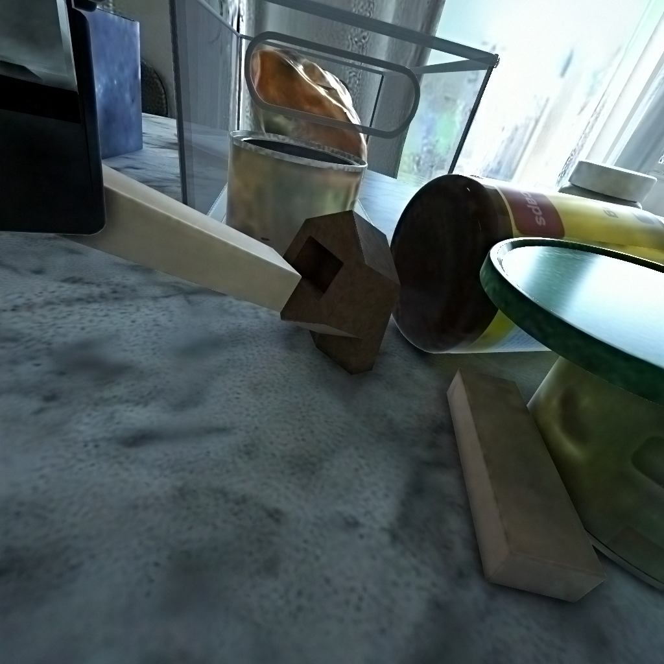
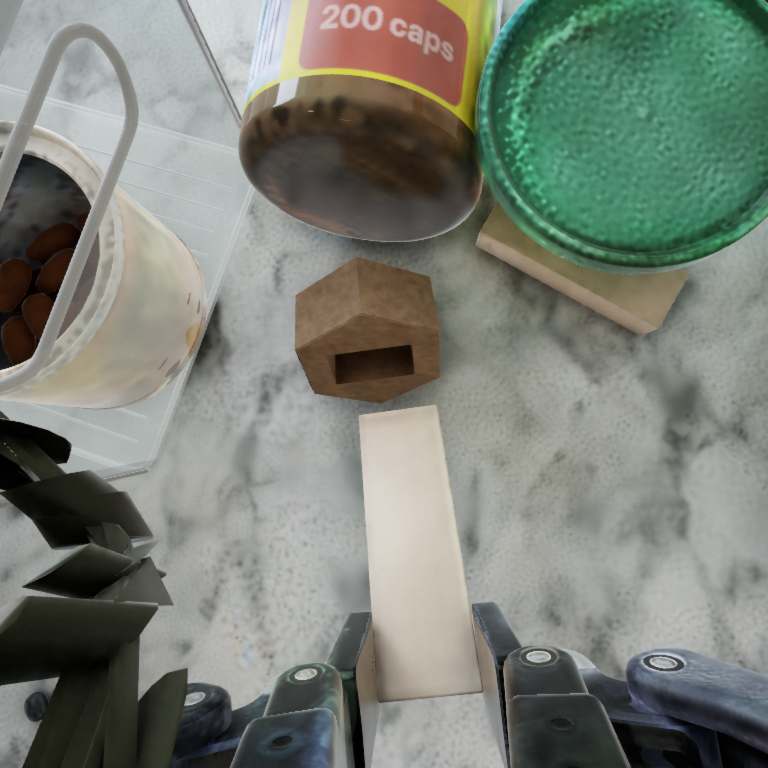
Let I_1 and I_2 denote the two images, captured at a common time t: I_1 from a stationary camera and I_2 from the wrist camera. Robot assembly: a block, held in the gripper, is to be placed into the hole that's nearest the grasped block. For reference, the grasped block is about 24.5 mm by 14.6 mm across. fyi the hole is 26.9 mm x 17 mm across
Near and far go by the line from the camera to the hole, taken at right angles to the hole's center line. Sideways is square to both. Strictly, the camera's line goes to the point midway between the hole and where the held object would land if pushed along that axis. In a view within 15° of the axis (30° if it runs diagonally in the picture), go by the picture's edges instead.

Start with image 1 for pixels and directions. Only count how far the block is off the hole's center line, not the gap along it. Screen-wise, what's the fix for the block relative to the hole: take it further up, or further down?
Take it further up on the screen.

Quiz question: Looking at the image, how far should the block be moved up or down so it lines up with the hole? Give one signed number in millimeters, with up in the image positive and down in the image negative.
+10.1 mm

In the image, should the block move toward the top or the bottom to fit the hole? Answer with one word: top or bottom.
top

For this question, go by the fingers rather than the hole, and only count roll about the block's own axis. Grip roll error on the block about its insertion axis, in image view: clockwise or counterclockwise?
counterclockwise

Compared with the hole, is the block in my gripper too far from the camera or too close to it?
It's too close to the camera.

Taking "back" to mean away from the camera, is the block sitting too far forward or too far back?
too far forward
